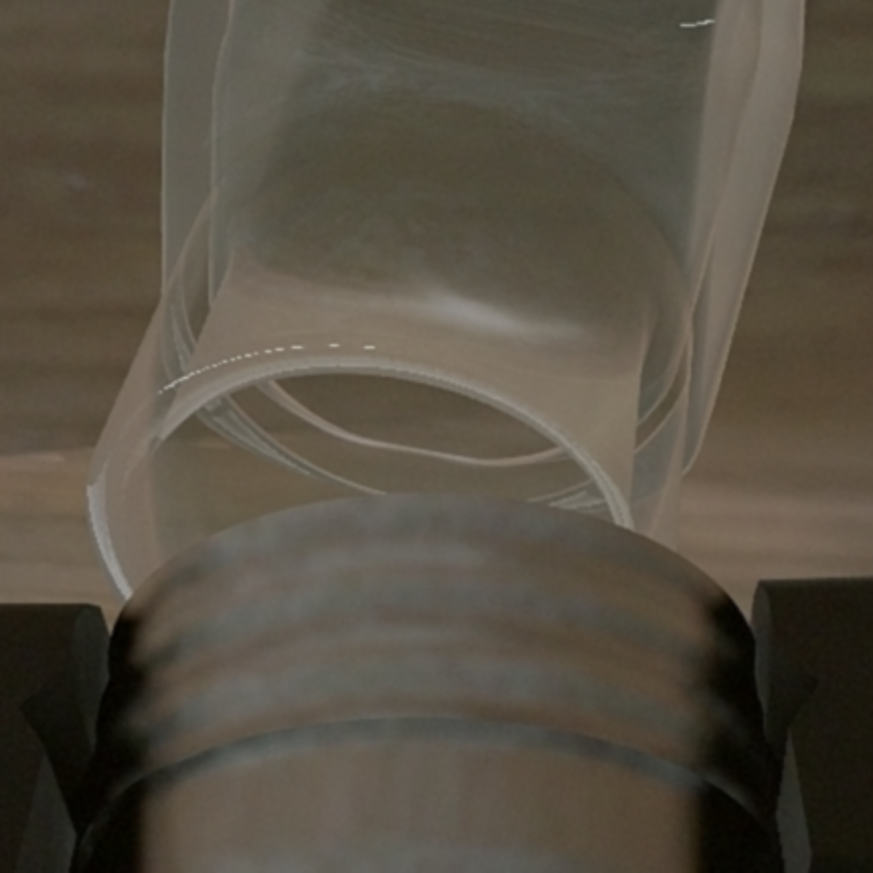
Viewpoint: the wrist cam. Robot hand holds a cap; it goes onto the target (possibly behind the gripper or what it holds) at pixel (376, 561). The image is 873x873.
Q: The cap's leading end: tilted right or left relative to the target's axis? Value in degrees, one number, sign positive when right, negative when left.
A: -8

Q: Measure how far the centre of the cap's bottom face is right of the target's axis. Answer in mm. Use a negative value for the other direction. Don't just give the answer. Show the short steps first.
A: Leading end at (435, 688), target at (376, 561)
Gap along the axis ≈ 3.8 mm
Pushed straight on, it lands at (446, 631)
Its miss has a component of 83.3 px right
Scale that way ≈ 19.43 px/mm
Offset = 83.3 / 19.43 = 4.3 mm
=> 4.3

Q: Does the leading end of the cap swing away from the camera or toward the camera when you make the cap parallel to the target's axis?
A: away

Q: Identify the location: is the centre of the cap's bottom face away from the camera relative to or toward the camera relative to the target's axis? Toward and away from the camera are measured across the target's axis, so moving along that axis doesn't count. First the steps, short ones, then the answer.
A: Leading end at (435, 688), target at (376, 561)
Gap along the axis ≈ 3.8 mm
Pushed straight on, it lands at (446, 631)
Its miss has a component of 54.1 px away from the camera
Scale that way ≈ 12.96 px/mm
Offset = 54.1 / 12.96 = 4.2 mm
=> away
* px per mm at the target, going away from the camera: 13.4
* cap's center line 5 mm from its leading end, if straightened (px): (420, 768)
